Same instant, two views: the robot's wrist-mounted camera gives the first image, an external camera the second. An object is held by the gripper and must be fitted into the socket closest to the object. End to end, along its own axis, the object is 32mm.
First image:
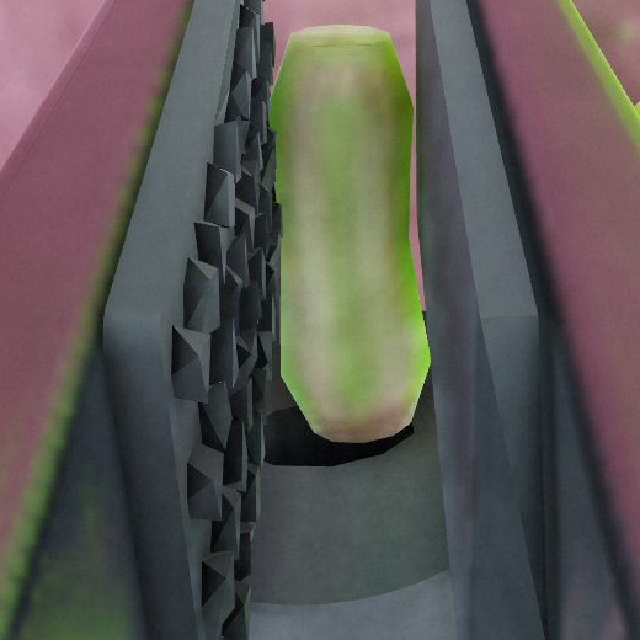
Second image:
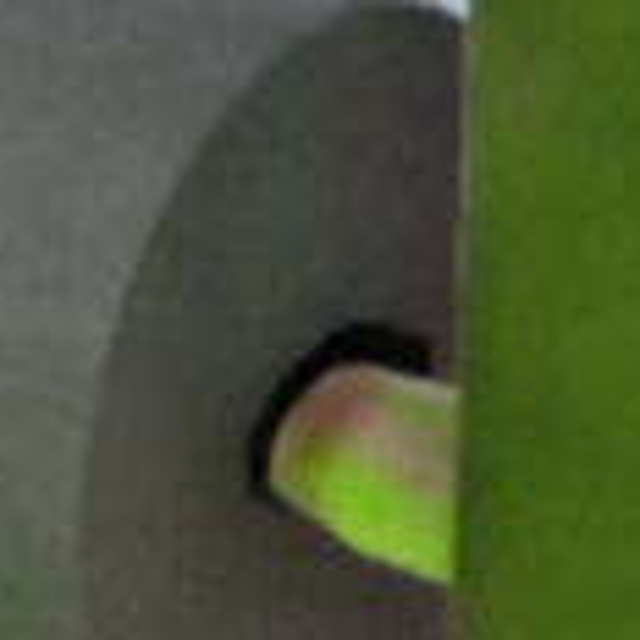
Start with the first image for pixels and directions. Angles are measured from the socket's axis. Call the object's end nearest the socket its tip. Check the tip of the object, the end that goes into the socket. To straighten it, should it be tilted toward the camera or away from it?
Away from it
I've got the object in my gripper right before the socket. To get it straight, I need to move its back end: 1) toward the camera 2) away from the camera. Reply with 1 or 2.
1
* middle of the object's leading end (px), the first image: (362, 421)
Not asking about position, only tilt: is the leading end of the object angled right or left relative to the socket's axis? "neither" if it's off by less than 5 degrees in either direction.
neither
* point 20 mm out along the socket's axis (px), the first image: (296, 219)
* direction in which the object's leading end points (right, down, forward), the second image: [-0.87, -0.36, 0.34]
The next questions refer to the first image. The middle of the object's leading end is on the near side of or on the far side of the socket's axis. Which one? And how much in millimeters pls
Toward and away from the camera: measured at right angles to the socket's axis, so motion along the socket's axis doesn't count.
0.6 mm to the near side
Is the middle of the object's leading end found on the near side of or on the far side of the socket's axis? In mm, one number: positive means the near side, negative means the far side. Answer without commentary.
0.6
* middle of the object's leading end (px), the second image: (325, 432)
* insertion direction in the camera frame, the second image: [-0.89, -0.26, 0.38]
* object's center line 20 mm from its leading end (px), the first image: (336, 190)
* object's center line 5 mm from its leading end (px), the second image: (425, 473)
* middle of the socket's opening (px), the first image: (327, 431)
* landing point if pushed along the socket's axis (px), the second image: (303, 426)
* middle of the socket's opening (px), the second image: (342, 414)
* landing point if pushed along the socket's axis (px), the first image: (363, 431)
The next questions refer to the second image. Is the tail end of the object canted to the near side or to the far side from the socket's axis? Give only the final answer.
far side
